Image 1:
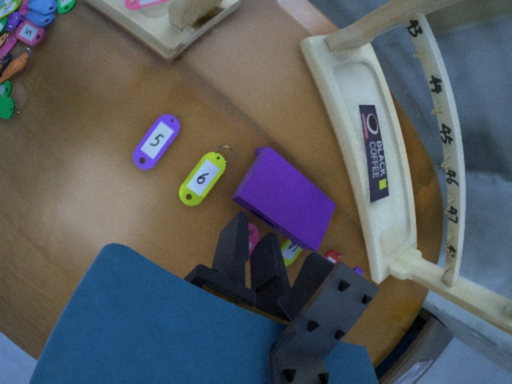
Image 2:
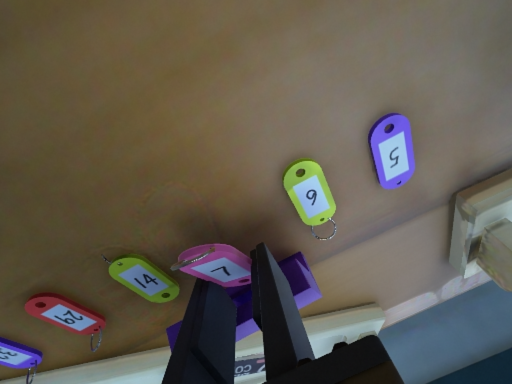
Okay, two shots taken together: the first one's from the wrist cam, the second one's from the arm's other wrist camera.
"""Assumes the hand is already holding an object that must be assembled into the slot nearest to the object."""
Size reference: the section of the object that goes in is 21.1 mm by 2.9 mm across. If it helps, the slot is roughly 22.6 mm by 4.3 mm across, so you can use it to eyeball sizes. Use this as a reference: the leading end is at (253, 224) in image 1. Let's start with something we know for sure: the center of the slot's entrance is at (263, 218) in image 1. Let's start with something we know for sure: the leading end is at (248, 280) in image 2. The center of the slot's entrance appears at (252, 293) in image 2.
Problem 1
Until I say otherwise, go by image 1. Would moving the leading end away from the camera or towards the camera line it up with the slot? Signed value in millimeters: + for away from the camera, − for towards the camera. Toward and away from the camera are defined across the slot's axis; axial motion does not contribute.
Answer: -3
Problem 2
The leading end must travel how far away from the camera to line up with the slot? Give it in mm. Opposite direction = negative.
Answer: -3
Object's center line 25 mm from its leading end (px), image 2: (225, 268)
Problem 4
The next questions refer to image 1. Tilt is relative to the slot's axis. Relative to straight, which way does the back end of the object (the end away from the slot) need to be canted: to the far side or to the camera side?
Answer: Camera side
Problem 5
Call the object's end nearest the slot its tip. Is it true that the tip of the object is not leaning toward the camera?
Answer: No
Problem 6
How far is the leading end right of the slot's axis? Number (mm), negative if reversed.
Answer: -4
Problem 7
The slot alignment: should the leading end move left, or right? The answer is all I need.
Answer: Right
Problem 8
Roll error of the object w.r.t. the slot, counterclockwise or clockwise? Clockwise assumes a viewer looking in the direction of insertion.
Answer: Clockwise
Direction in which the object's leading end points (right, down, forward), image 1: [0.48, -0.82, 0.31]
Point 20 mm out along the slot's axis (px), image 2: (237, 288)
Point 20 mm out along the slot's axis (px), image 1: (249, 243)
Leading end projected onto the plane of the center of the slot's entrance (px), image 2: (253, 282)
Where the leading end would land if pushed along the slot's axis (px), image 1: (257, 217)
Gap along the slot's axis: 6 mm
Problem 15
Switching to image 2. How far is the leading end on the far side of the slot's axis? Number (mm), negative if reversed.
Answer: 2
